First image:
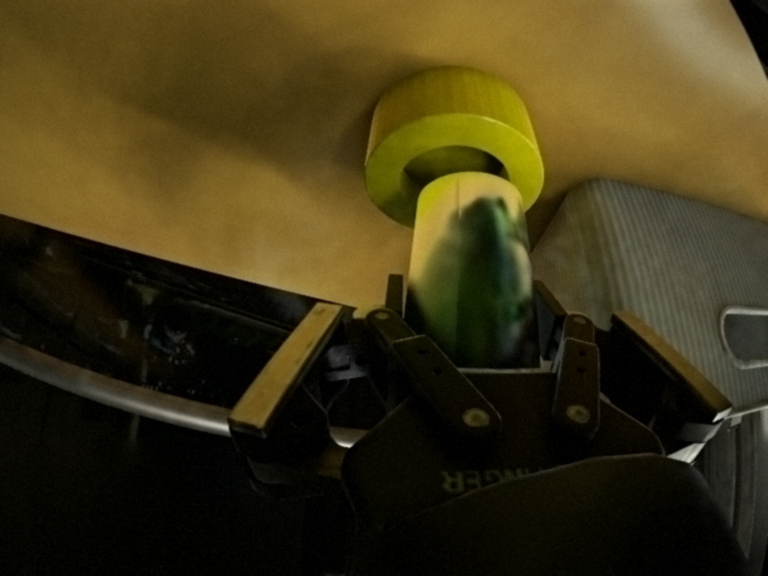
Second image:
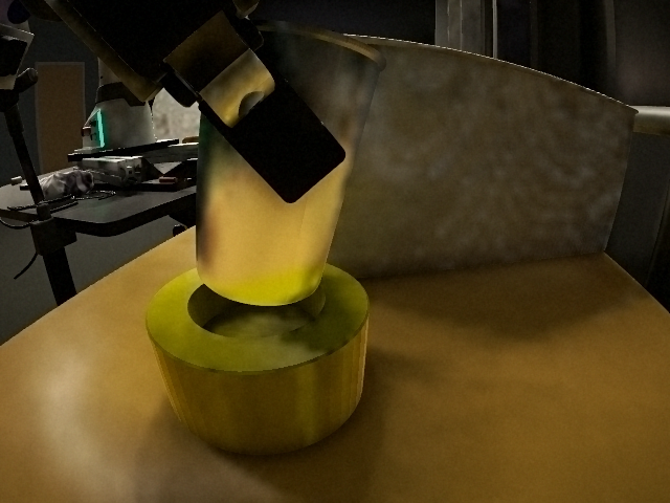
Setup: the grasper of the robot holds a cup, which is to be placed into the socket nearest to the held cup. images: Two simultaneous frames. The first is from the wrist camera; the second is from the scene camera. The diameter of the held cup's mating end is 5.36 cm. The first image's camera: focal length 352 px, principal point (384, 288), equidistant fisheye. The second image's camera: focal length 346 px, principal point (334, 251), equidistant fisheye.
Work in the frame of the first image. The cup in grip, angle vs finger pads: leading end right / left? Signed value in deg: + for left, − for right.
-1
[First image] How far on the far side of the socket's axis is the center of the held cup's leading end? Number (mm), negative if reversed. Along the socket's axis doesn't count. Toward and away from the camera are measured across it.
2.7
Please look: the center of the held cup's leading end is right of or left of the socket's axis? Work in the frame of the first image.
right
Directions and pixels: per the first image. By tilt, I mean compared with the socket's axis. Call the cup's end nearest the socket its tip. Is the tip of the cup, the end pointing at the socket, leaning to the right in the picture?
Yes
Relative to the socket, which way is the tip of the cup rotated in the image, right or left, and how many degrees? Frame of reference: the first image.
Right, 2 degrees
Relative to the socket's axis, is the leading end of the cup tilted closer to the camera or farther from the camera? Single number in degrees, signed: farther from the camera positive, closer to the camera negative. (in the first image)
-10
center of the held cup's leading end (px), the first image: (469, 196)
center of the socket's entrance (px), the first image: (454, 186)
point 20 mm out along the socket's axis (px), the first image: (456, 218)
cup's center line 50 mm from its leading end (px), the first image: (470, 294)
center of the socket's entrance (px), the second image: (255, 297)
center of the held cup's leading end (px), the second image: (257, 278)
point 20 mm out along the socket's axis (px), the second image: (251, 250)
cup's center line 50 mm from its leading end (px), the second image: (274, 156)
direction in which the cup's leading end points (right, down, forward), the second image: [-0.19, 0.92, 0.33]
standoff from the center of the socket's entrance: 4.7 mm
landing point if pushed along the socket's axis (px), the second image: (258, 288)
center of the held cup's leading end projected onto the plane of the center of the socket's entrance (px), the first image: (469, 189)
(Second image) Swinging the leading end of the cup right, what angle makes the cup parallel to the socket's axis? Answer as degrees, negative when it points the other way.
10
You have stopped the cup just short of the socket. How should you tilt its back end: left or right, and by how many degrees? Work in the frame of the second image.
Left, 10°
